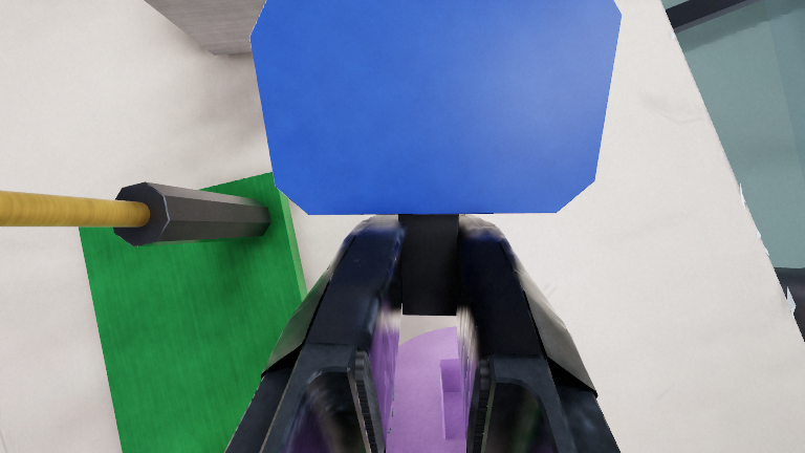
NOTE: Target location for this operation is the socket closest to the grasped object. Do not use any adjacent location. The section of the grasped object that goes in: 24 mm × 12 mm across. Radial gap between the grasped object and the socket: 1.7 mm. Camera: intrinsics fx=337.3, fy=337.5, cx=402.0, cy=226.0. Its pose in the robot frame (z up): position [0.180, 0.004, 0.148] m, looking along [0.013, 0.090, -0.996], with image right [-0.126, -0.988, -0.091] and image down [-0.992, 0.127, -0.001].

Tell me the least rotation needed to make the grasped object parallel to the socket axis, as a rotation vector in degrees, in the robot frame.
[-2, 0, 5]

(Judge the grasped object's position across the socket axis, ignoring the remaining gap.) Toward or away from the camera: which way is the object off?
Away from the camera

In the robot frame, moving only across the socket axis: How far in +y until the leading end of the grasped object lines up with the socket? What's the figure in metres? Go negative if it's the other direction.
-0.0075

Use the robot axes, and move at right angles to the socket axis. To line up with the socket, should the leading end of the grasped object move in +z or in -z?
+z

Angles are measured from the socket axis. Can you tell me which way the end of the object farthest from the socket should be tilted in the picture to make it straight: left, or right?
Left

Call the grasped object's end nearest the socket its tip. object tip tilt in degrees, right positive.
-5

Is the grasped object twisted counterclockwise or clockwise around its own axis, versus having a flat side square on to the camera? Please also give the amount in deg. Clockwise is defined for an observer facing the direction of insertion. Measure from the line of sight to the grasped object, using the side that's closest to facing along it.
1° clockwise

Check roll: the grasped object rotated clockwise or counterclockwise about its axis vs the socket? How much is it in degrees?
1° clockwise

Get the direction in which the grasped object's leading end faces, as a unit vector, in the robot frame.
[-0.93, 0.11, -0.35]

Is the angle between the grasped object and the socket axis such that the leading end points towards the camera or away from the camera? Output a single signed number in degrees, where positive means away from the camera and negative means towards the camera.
0

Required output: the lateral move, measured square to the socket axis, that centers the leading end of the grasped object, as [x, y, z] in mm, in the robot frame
[-0.6, -7.5, 1.2]

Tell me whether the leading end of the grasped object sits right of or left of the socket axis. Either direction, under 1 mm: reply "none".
left

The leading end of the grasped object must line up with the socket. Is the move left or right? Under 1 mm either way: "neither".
right

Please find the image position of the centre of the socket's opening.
[468, 392]

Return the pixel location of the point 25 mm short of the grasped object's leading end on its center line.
[428, 192]

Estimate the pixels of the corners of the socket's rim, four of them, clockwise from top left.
[439, 359], [488, 357], [507, 437], [443, 439]

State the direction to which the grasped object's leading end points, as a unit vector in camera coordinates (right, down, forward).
[0.04, 0.94, 0.35]

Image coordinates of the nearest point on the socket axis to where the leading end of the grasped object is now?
[460, 288]

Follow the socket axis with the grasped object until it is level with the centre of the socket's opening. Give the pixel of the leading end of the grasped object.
[441, 390]

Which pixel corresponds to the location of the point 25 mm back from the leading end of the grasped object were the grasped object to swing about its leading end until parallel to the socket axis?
[419, 193]
